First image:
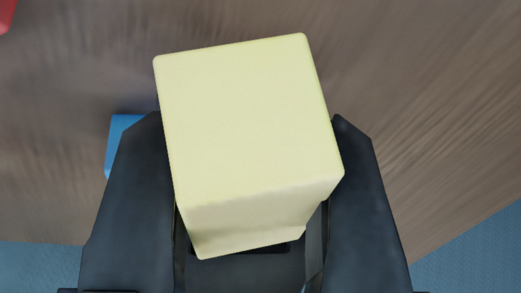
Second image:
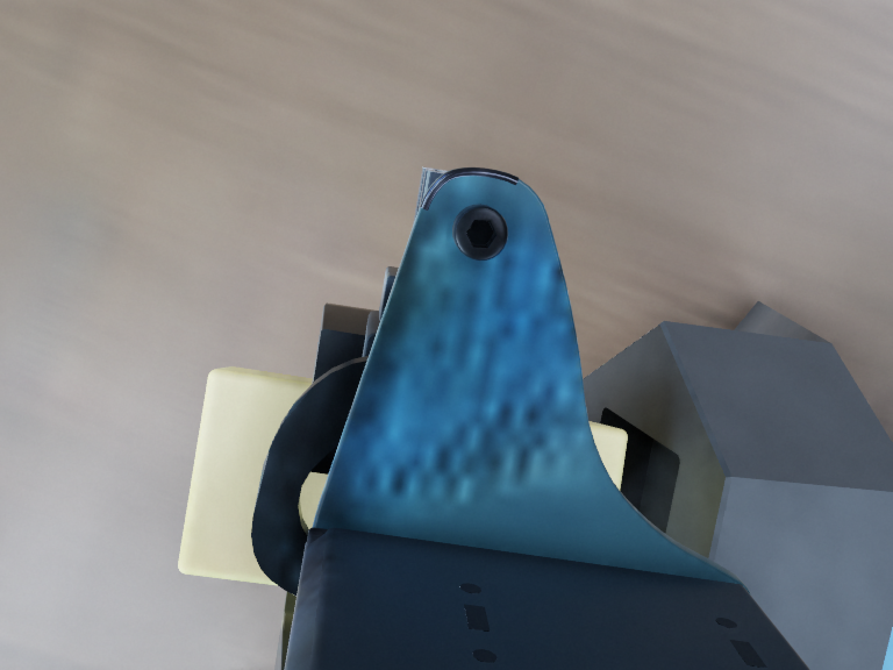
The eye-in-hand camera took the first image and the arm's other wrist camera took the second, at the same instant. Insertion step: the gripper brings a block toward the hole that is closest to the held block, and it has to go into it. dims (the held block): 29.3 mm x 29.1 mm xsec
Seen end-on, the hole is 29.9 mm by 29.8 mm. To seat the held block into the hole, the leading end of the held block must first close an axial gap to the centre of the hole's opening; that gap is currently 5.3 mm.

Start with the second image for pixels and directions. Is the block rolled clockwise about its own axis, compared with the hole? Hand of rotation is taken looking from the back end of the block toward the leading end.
no
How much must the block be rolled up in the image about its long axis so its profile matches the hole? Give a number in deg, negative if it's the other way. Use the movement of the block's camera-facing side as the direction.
-10.8
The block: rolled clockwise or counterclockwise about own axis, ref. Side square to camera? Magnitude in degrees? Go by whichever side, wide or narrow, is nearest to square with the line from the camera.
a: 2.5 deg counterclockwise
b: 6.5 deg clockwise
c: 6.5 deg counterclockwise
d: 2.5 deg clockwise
b
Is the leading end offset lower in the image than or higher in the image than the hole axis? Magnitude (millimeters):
0 mm
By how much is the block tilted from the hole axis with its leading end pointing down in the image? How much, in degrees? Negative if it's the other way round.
3.1
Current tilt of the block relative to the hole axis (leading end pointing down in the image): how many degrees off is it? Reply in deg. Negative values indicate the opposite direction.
3.1
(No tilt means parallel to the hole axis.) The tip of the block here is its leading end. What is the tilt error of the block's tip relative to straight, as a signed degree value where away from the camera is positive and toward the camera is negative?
-7.7°
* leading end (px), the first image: (239, 199)
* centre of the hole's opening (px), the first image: (238, 202)
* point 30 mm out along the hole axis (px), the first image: (240, 190)
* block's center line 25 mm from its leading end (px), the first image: (241, 174)
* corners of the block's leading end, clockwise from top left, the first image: (180, 161), (277, 143), (300, 239), (198, 261)
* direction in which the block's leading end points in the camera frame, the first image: [-0.06, 0.34, 0.94]
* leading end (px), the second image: (590, 513)
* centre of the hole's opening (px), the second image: (621, 517)
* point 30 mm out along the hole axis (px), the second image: (443, 503)
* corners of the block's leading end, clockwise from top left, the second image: (580, 418), (631, 430), (602, 628), (556, 584)
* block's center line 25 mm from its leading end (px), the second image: (437, 492)
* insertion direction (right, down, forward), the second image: [0.96, 0.12, 0.26]
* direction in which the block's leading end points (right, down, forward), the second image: [0.98, 0.15, 0.12]
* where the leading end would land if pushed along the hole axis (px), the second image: (620, 516)
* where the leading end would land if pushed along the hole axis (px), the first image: (239, 201)
